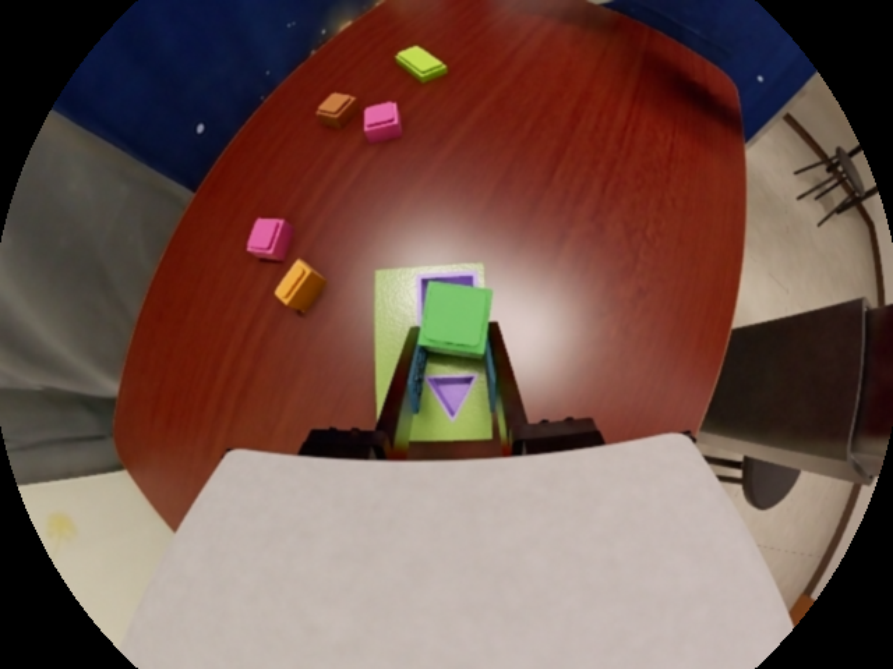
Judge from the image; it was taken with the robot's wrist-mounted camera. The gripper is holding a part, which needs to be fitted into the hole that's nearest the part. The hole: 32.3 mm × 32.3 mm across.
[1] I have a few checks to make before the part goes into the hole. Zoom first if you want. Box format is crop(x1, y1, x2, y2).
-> crop(340, 240, 550, 450)
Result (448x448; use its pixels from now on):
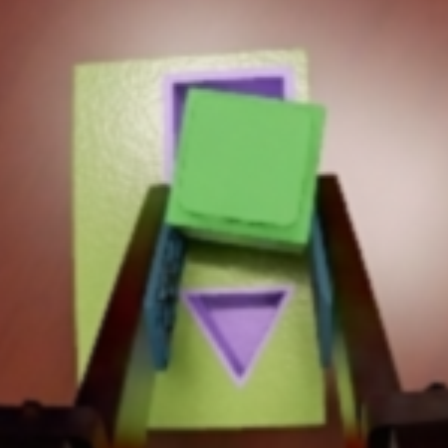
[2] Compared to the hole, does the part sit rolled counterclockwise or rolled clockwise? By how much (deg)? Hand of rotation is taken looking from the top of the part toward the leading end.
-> clockwise, 11°
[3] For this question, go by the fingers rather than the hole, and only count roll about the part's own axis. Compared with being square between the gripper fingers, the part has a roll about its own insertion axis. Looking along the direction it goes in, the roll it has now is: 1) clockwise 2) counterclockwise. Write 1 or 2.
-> 1
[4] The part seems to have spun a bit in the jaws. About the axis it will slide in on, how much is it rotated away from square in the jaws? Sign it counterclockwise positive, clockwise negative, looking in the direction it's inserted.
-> -12°
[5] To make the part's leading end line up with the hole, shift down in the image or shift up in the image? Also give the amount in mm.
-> up, 17 mm
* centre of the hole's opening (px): (230, 132)
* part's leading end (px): (253, 189)
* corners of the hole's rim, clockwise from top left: (172, 82), (283, 75), (290, 186), (175, 191)
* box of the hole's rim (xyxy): [172, 75, 290, 191]
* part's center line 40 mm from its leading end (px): (246, 162)
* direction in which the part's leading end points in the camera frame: [0.08, 0.13, 0.99]
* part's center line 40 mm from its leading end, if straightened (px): (246, 164)
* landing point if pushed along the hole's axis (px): (253, 190)
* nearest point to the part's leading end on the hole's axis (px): (229, 131)
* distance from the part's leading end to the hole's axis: 18 mm
